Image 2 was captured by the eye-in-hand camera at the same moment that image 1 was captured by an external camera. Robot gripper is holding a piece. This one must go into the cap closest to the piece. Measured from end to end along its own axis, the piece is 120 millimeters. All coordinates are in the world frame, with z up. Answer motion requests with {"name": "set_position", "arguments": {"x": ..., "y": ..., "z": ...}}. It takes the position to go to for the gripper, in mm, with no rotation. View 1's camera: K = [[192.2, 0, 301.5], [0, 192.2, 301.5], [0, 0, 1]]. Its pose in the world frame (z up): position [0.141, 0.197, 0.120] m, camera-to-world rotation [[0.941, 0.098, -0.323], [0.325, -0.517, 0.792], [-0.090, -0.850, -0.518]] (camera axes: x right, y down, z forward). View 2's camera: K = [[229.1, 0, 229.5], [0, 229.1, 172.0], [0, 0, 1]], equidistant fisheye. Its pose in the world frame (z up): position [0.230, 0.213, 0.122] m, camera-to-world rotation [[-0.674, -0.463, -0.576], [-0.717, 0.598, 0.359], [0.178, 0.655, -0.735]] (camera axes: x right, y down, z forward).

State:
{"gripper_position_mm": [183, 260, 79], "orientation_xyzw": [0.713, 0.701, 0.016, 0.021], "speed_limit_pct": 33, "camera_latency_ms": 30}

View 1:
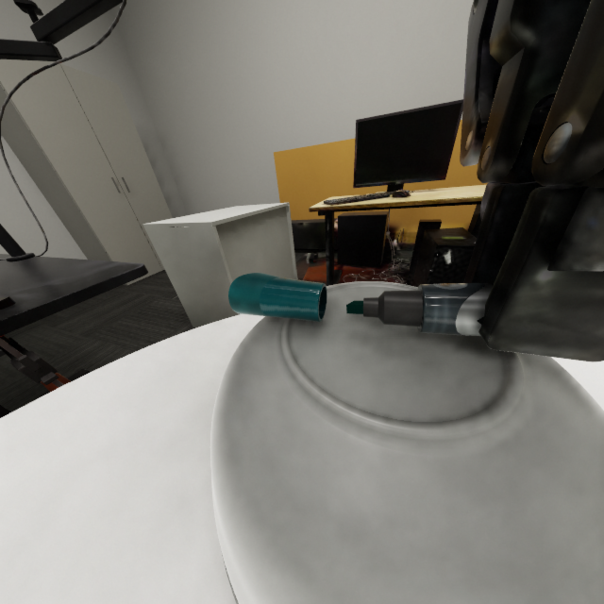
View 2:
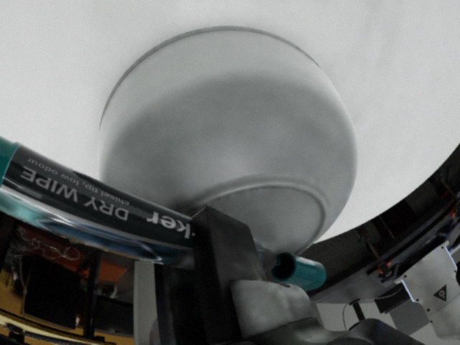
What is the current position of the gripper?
[183, 260, 79]
